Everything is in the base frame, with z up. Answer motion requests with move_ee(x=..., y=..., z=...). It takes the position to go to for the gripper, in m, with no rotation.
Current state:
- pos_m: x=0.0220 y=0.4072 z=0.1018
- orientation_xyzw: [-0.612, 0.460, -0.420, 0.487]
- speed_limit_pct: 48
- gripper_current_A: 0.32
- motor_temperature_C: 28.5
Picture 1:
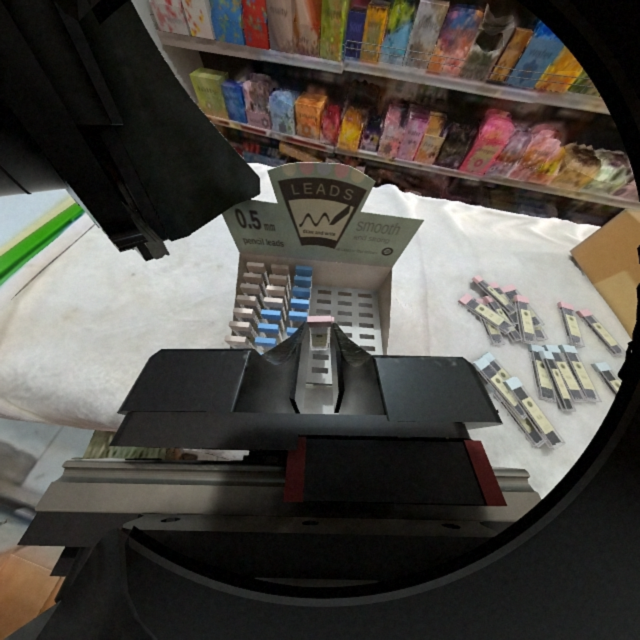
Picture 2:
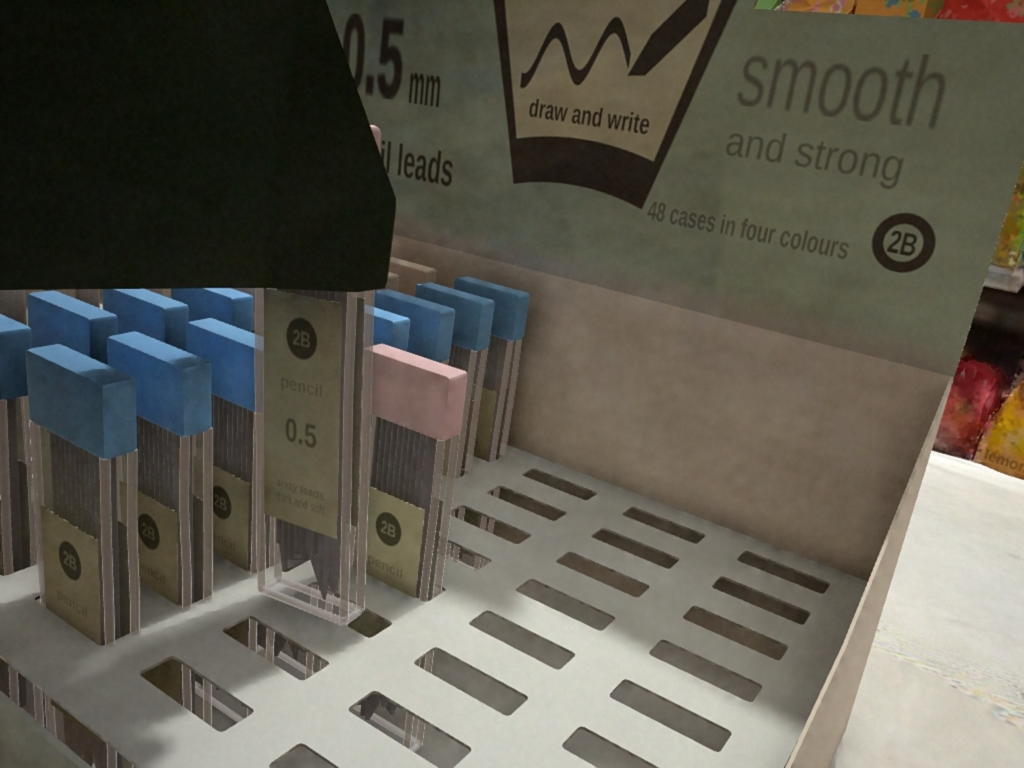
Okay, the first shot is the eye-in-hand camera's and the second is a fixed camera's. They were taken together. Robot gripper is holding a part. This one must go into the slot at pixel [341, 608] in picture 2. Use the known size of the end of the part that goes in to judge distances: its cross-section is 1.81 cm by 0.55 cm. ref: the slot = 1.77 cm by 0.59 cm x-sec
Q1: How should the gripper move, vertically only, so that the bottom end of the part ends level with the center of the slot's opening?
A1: move_ee(x=0.0220, y=0.4072, z=0.0996)
